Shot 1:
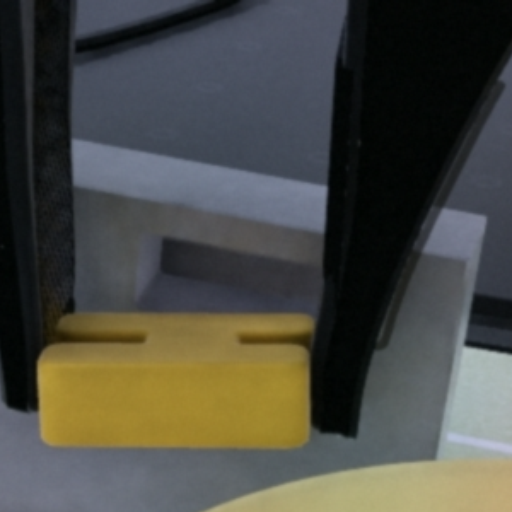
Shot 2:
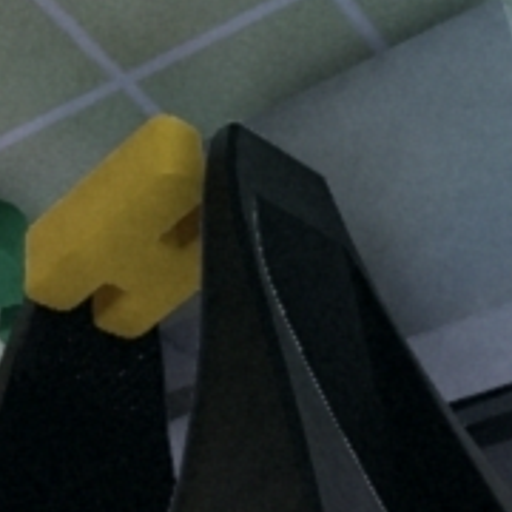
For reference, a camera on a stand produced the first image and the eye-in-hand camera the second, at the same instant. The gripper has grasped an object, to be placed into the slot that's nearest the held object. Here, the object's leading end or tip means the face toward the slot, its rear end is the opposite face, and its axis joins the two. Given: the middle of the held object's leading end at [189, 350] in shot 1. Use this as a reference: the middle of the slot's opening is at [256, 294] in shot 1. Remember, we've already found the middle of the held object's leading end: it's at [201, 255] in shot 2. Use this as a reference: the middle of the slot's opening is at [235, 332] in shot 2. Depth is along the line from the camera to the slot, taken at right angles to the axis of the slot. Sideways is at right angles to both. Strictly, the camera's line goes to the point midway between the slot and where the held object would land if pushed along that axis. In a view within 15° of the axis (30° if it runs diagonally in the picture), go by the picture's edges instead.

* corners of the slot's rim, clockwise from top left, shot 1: [140, 231], [385, 278], [373, 357], [133, 308]
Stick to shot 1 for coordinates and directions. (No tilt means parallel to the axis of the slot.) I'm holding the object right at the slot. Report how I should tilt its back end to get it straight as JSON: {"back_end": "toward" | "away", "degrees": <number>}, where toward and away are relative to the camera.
{"back_end": "away", "degrees": 10.7}
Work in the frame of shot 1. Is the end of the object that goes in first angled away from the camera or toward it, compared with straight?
away
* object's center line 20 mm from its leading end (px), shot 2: [101, 209]
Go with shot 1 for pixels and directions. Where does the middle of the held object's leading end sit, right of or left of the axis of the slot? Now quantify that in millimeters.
left, 3.9 mm
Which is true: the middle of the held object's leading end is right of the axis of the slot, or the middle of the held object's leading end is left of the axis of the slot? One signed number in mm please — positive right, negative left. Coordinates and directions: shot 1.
-3.9
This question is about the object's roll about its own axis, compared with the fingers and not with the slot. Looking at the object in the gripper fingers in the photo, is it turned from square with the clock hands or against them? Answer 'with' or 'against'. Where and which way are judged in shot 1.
against
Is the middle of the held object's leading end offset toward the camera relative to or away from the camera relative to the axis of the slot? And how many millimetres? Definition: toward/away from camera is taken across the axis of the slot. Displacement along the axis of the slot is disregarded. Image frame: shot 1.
away, 4.5 mm
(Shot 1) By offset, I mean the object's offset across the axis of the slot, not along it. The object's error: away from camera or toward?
Away from the camera.
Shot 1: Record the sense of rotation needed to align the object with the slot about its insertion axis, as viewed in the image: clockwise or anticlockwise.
clockwise
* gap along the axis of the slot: 16.1 mm
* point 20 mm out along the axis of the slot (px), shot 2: [157, 269]
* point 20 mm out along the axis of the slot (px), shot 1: [222, 352]
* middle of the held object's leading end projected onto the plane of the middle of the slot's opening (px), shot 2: [261, 306]
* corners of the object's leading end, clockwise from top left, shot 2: [130, 280], [268, 167], [282, 227], [134, 342]
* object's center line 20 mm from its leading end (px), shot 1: [174, 400]
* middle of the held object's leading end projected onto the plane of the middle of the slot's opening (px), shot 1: [218, 304]
